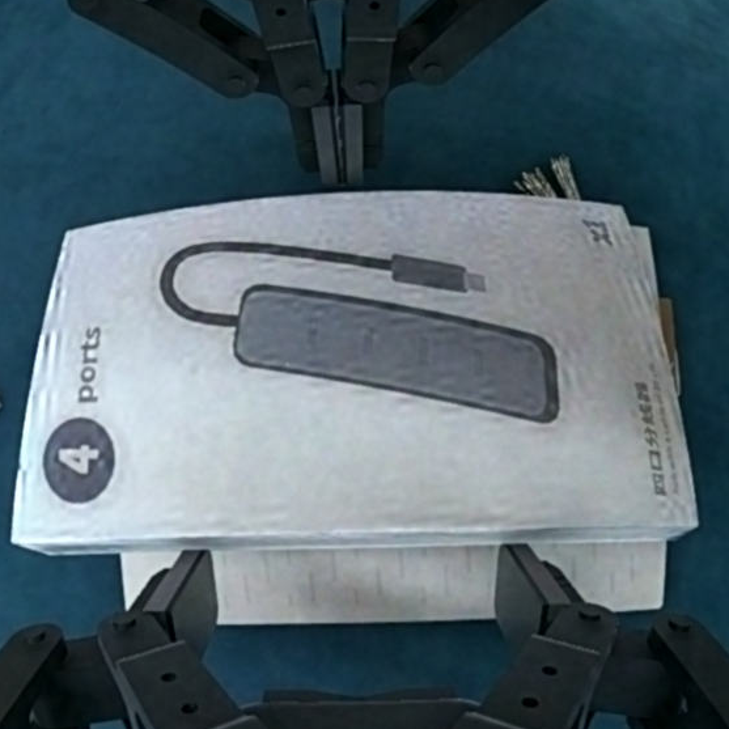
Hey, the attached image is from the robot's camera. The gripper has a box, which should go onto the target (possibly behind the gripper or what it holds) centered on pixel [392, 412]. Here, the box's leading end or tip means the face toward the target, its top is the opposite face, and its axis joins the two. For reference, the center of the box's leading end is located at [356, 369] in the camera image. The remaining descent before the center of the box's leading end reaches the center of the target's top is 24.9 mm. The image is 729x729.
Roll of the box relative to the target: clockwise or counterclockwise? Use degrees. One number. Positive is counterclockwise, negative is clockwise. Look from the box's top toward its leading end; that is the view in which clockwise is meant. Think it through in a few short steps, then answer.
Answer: Across its leading end, its midline runs from [66, 393] to [649, 375]
Matched to the target, that would run from [65, 395] to [649, 373]
So it's rolled about 0°
So: 0
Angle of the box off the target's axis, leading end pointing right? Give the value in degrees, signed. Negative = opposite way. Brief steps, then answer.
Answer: Leading end at [356, 369]
20 mm back along its center line: [354, 336]
If it were straight, that would be at [353, 357]
The difference has a component of 0.7 px right
At about 3.68 px/mm, that's 0.7 / 3.68 = 0.2 mm
Its top leans asin(0.2 / 20) = 1° that way, so its leading end points left
So: -1
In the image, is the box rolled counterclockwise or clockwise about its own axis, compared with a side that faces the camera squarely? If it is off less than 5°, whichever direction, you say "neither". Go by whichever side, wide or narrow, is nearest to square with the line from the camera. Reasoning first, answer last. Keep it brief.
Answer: Across its leading end, its midline runs from [66, 393] to [649, 375]
Square to the camera, that would run from [65, 399] to [648, 370]
So it's rolled about 1° clockwise
So: neither
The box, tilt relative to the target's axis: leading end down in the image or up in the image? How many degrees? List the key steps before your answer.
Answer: Leading end at [356, 369]
20 mm back along its center line: [354, 336]
If it were straight, that would be at [353, 357]
The difference has a component of 21.6 px up in the image
At about 3.53 px/mm, that's 21.6 / 3.53 = 6.1 mm
Its top leans asin(6.1 / 20) = 18° that way, so its leading end points down in the image
So: Down, 18°
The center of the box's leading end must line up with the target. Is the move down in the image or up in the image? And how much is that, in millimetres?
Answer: Down, 10.9 mm
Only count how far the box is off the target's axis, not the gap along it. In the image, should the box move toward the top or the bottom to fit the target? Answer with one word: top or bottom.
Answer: bottom
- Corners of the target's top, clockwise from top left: [109, 247], [648, 227], [665, 609], [125, 625]
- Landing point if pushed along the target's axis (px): [358, 381]
